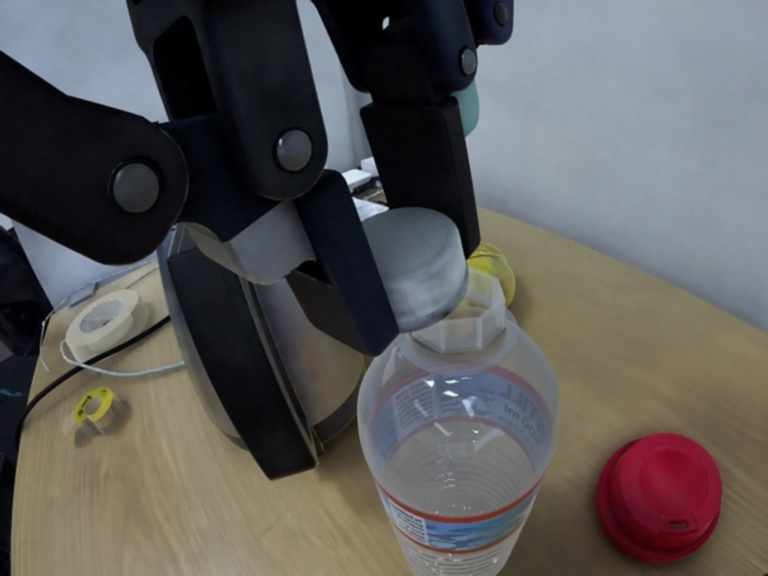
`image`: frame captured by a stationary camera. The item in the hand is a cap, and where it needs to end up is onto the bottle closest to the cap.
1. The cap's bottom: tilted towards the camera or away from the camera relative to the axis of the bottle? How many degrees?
8 deg away

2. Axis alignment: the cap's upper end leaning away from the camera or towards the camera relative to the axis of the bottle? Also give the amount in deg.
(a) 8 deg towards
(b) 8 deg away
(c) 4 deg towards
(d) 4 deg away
a

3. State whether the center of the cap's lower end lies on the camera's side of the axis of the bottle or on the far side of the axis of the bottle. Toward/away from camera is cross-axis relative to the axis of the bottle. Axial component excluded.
camera's side

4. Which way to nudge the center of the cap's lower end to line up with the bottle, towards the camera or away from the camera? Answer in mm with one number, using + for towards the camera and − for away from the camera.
-1.3

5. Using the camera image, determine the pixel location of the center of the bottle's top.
[455, 292]

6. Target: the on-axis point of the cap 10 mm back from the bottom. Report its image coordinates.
[394, 250]

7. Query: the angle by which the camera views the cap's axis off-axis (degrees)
49

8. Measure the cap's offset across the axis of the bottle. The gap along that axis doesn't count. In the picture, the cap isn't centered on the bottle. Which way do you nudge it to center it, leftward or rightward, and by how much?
Rightward, 11.3 mm

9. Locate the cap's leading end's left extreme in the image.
[344, 295]

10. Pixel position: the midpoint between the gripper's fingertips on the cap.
[399, 284]

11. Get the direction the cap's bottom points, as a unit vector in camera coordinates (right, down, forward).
[0.26, 0.71, 0.65]

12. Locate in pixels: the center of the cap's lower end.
[405, 284]

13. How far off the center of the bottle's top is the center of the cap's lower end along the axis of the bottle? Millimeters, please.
4.4 mm

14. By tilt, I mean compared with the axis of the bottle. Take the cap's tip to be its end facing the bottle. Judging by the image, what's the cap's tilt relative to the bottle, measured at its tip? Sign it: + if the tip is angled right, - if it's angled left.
6°

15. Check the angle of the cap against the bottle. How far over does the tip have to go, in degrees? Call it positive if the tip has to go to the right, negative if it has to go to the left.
-6°

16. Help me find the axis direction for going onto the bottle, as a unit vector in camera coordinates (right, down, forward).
[0.15, 0.82, 0.56]

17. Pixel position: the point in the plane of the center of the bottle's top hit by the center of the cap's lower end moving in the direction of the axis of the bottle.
[407, 300]
